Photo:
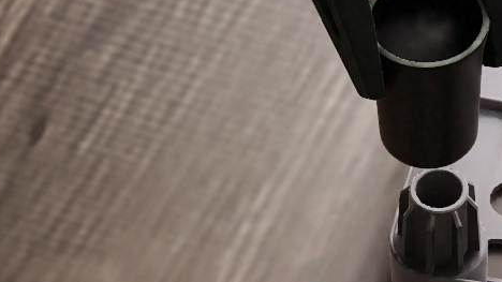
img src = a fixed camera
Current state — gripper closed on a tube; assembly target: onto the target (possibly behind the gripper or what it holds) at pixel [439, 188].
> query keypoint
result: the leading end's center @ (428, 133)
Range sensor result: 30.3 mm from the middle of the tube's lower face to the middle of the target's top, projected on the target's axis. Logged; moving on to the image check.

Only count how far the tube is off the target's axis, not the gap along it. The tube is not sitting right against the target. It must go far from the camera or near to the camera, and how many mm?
Far from the camera, by 8 mm.
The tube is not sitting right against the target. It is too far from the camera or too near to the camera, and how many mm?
Too near to the camera, by 8 mm.
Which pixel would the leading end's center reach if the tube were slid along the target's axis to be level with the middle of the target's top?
(429, 214)
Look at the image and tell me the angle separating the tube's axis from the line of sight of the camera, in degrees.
39°
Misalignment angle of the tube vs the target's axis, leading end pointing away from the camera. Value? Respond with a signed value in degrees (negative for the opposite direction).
+1
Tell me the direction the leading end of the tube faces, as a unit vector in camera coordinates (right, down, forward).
[0.04, 0.58, 0.81]
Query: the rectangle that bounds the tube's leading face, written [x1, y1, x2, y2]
[379, 95, 477, 171]
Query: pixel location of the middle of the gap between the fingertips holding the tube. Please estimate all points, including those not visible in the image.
(435, 82)
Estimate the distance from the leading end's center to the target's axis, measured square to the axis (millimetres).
8 mm
